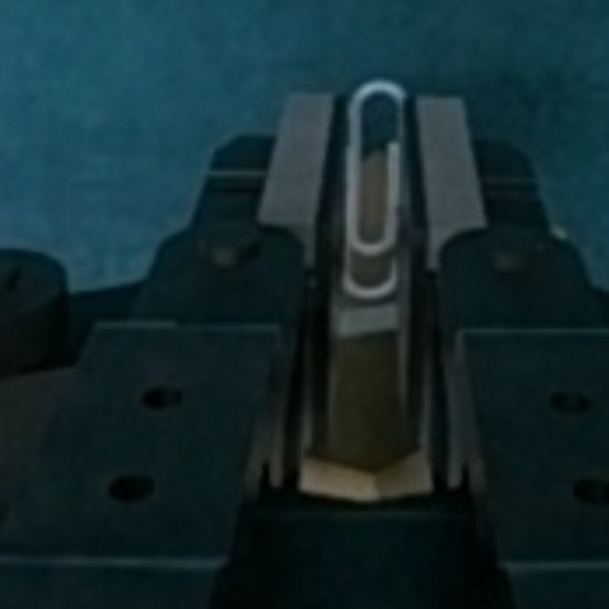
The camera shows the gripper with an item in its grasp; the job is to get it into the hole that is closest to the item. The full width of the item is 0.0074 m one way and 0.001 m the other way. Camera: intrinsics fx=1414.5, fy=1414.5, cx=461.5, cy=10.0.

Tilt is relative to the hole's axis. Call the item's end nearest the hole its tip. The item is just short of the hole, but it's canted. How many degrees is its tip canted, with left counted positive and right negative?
+11°
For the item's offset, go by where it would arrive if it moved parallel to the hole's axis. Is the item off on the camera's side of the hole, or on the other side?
the other side
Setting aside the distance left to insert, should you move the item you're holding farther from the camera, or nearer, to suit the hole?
Nearer
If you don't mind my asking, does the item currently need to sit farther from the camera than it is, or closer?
closer
